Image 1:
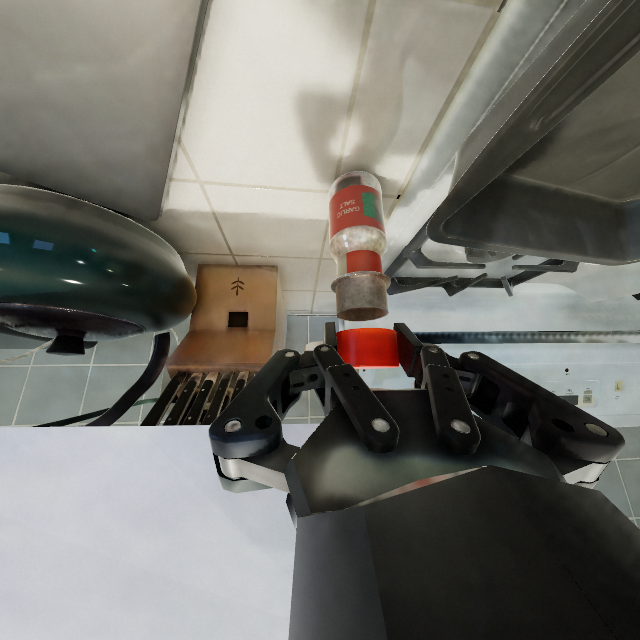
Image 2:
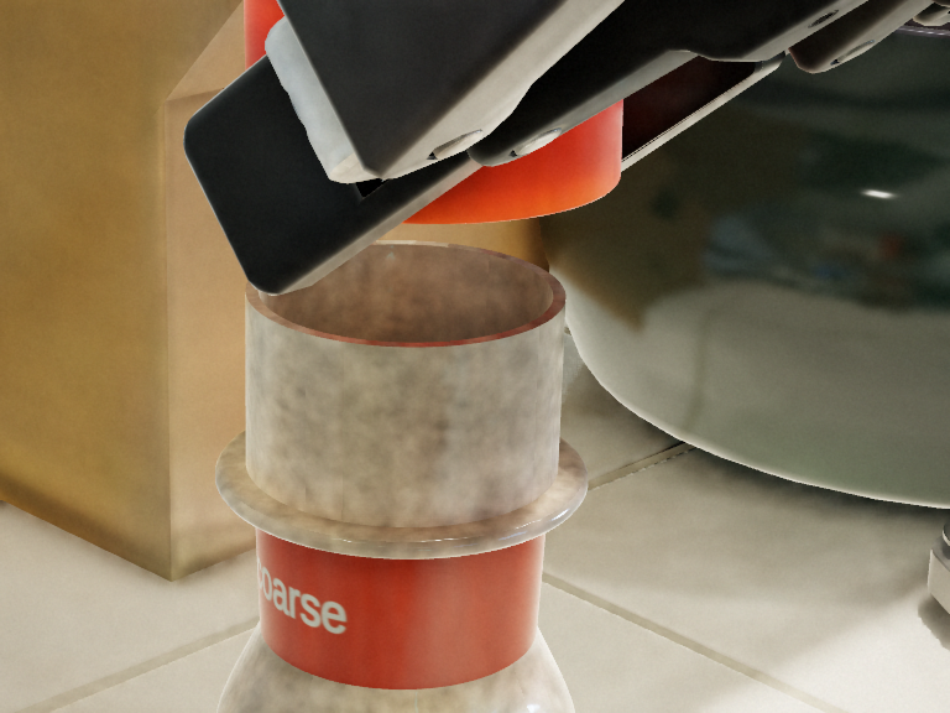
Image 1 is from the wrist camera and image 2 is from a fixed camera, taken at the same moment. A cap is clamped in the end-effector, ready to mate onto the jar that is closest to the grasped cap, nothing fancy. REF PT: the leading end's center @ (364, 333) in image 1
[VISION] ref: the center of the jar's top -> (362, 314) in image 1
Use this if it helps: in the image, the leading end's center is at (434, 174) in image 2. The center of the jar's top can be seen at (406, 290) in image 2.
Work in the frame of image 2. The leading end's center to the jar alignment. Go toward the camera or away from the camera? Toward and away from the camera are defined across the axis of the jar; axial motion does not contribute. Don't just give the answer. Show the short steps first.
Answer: Image 2: leading end at (434, 174), jar at (406, 290)
Image 1: leading end at (364, 333), jar at (362, 314)
Let g be the gap along the axis, d the offset away from image 2's camera, and s the offset to the right in image 2
s ≈ 3.0 mm
In image 2 it looks 13.4 mm out along the axis: 0.94 g + 0.33 d = 13.4
In image 1 it looks 0.8 mm across the axis (right is positive): -0.88 d - 0.47 s = 0.8
Solving: g = 15.1 mm, d = -2.5 mm
Answer: Away
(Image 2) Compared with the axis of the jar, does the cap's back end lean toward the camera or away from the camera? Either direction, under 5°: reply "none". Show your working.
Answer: If it were straight, the cap would be seen about 73° from end-on
It's seen about 75° from end-on
Its back end leans 75 - 73 = 2° away from the camera, so its leading end points toward the camera
Answer: none
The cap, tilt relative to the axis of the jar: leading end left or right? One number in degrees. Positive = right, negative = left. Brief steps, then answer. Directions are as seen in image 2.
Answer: Leading end at (434, 174)
10 mm back along its center line: (434, 88)
If it were straight, that would be at (436, 88)
The difference has a component of 1.9 px left
At about 8.86 px/mm, that's 1.9 / 8.86 = 0.2 mm
Its back end leans asin(0.2 / 10) = 1° that way, so its leading end points right
Answer: 1
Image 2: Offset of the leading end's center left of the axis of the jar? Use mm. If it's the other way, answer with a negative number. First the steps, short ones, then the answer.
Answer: Leading end at (434, 174), jar at (406, 290)
Gap along the axis ≈ 15.0 mm
Pushed straight on, it lands at (431, 298)
Its miss has a component of 25.3 px right
Scale that way ≈ 8.56 px/mm
Offset = 25.3 / 8.56 = 3.0 mm
Answer: -3.0
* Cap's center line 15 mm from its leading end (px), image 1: (365, 355)
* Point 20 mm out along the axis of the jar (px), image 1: (364, 341)
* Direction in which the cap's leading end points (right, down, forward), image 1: [-0.01, -0.97, 0.24]
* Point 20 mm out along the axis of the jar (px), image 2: (409, 125)
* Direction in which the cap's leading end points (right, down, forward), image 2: [-0.01, 0.94, 0.33]
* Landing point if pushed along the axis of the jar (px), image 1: (363, 313)
